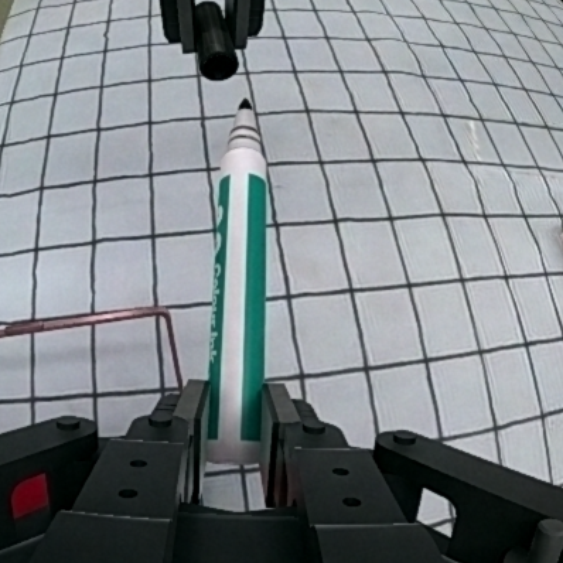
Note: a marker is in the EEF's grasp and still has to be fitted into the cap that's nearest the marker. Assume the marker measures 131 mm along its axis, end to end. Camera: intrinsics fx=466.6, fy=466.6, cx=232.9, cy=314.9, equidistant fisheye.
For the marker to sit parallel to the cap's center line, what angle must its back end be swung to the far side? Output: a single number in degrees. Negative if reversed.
-1
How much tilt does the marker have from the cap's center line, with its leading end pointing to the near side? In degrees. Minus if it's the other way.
1
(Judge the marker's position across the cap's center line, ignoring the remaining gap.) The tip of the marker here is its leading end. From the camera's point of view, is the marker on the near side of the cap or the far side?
The far side.
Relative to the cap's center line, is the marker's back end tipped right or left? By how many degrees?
11 degrees left
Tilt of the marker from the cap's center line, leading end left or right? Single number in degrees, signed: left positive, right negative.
-11
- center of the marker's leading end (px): x=245, y=99
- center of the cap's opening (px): x=219, y=67
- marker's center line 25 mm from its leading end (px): x=244, y=149
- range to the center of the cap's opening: 19.6 cm
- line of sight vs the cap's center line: 40 degrees
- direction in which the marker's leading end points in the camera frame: [0.04, -0.96, 0.29]
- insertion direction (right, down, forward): [-0.15, -0.93, 0.34]
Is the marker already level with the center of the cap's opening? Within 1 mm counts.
no
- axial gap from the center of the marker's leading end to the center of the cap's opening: 17.4 mm
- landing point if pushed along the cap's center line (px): x=238, y=71
